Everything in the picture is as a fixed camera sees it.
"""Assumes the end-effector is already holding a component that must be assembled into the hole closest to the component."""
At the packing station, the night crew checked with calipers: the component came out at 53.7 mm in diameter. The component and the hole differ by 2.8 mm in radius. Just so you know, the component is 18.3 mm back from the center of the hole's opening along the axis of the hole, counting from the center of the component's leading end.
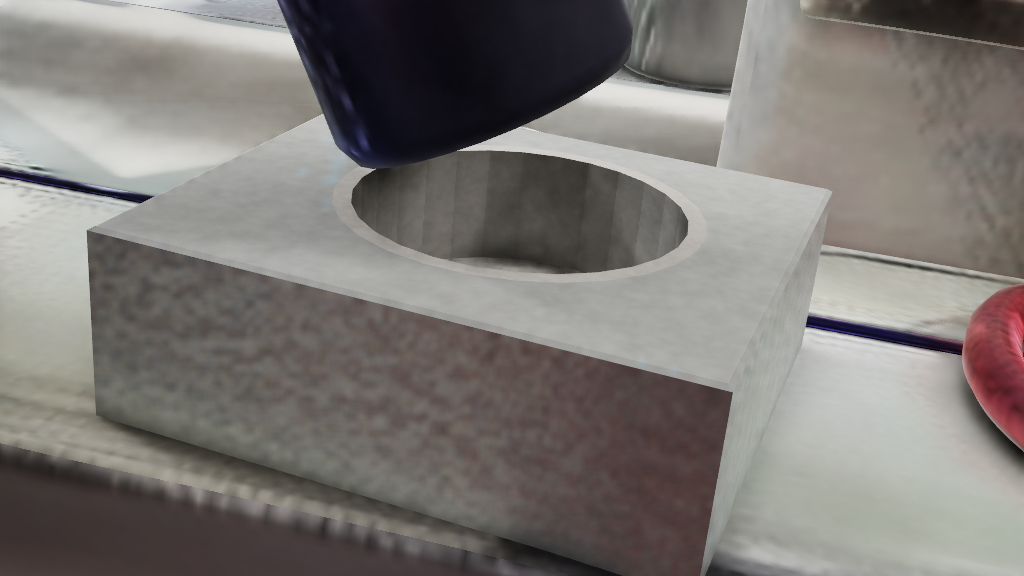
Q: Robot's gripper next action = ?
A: Swing the component's tail end 26° right and 3° closer to the camera, pivoting on its leading end. Move the component 0.65 cm right. Then slide it straight in.
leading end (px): [491, 103]
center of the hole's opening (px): [520, 205]
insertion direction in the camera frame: [-0.09, 0.91, 0.41]
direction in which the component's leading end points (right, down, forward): [0.37, 0.87, 0.33]
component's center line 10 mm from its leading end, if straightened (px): [496, 45]
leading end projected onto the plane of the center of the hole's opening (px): [483, 204]
